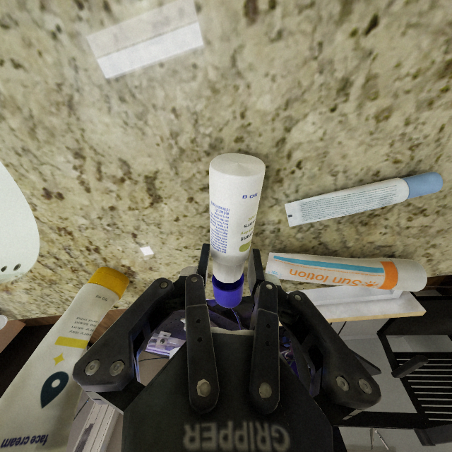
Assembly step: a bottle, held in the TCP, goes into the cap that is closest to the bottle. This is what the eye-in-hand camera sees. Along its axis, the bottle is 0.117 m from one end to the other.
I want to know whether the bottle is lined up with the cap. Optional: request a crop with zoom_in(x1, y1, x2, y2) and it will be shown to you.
zoom_in(160, 180, 310, 330)
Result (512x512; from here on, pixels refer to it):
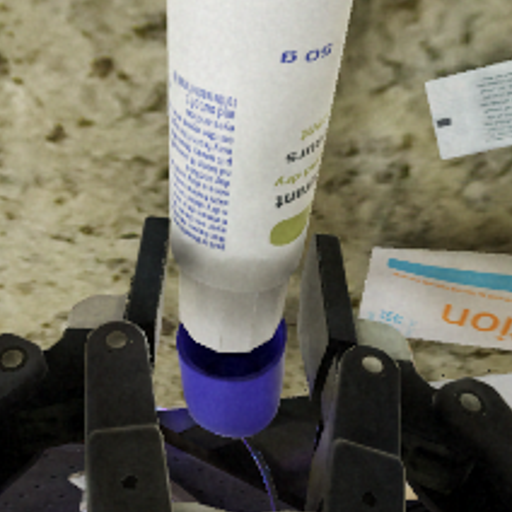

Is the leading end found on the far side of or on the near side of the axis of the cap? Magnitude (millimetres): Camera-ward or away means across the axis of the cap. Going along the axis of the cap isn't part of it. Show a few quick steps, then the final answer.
Leading end at [230, 306], cap at [231, 333]
Gap along the axis ≈ 17.6 mm
Pushed straight in, it lands at [231, 341]
Its miss has a component of 8.4 px to the near side
Scale that way ≈ 2.49 px/mm
Offset = 8.4 / 2.49 = 3.4 mm
Answer: near side, 3.4 mm

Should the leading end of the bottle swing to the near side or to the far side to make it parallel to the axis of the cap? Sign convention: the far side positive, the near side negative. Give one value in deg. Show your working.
If it were straight, the bottle would be seen about 40° from end-on
It's seen about 34° from end-on
Its tail end leans 40 - 34 = 6° to the near side, so its leading end points to the far side
Answer: -6

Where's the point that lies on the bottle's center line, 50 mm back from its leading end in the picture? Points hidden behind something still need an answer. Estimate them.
[241, 195]

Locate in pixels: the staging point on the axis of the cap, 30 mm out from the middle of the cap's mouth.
[230, 270]

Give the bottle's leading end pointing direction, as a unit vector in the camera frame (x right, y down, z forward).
[-0.05, 0.74, 0.67]

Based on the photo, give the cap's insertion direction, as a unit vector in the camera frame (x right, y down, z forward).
[0.03, 0.81, 0.59]

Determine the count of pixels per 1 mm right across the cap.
3.0

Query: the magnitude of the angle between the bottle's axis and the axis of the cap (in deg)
7°
